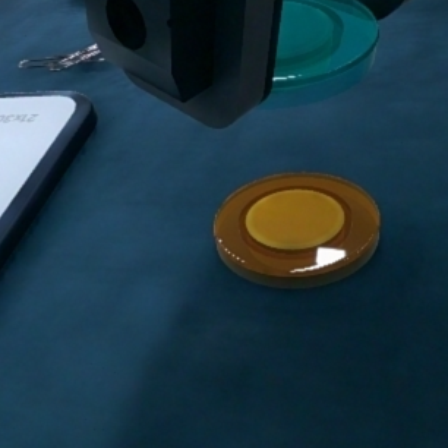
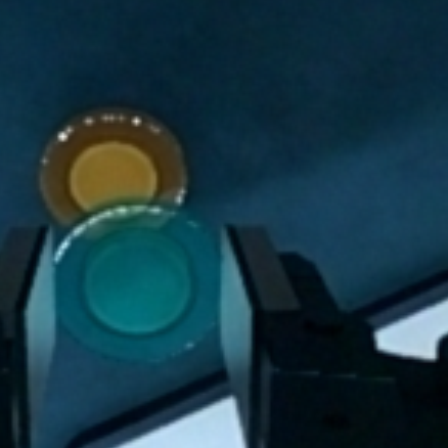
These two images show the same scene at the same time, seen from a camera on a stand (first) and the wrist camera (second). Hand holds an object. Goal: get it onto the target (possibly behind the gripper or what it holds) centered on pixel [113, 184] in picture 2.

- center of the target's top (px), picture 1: x=293, y=213
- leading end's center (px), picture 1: x=267, y=62
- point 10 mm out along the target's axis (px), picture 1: x=291, y=168
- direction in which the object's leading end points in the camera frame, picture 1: [0.12, 0.69, 0.71]
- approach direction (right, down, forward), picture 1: [0.20, 0.74, 0.64]
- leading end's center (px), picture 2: x=136, y=271
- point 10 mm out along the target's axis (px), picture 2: x=112, y=208
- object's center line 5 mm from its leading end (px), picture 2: x=137, y=285
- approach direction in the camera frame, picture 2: [0.01, -0.42, 0.91]
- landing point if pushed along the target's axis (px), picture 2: x=134, y=183
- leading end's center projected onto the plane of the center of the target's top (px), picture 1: x=278, y=226
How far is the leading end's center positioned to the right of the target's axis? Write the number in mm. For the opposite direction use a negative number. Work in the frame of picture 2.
4
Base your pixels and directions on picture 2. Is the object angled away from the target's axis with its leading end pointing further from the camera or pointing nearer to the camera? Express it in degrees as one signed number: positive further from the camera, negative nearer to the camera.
6
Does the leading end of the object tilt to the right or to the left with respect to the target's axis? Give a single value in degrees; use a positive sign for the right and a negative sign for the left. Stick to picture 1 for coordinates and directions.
-5
